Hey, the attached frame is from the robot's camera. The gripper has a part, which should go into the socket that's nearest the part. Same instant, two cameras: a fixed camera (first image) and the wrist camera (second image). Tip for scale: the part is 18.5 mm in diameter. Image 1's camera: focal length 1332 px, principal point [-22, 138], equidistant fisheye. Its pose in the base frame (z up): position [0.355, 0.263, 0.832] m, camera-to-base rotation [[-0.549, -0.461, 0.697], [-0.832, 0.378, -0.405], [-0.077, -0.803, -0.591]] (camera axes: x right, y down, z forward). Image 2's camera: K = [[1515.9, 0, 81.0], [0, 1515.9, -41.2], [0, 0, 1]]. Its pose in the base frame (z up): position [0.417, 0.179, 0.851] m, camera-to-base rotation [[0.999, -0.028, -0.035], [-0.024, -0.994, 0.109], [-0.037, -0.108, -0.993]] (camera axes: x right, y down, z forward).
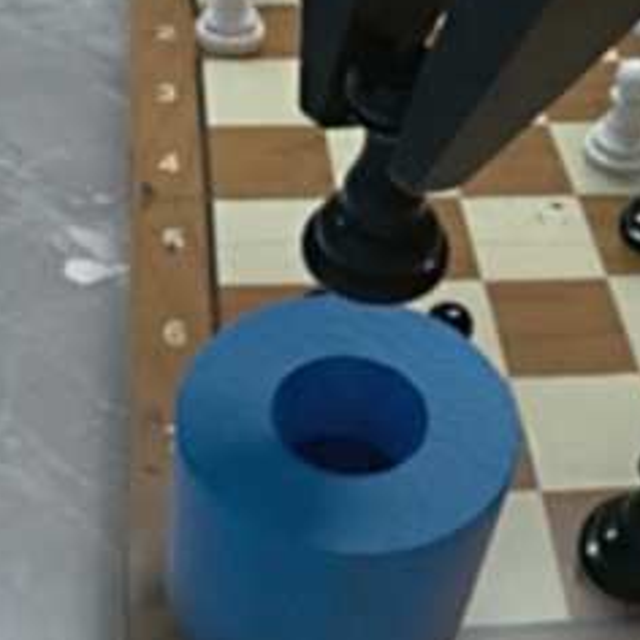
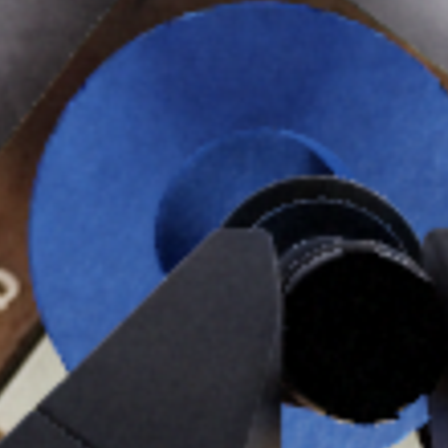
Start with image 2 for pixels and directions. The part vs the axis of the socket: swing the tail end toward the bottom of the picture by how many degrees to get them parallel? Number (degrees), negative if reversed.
0

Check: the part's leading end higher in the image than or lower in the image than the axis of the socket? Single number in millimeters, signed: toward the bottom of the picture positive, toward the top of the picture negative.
2.3

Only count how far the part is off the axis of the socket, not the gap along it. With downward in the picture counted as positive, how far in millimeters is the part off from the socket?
+2.3 mm
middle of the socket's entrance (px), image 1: [350, 413]
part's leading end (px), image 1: [374, 258]
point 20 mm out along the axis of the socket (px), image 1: [368, 304]
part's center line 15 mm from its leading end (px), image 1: [388, 160]
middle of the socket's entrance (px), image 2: [264, 238]
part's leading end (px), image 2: [313, 288]
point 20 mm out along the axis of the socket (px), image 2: [283, 255]
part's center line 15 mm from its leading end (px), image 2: [337, 311]
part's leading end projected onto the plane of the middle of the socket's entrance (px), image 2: [284, 261]
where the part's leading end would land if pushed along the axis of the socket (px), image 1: [351, 396]

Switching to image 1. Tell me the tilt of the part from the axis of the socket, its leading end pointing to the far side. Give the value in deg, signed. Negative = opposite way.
0
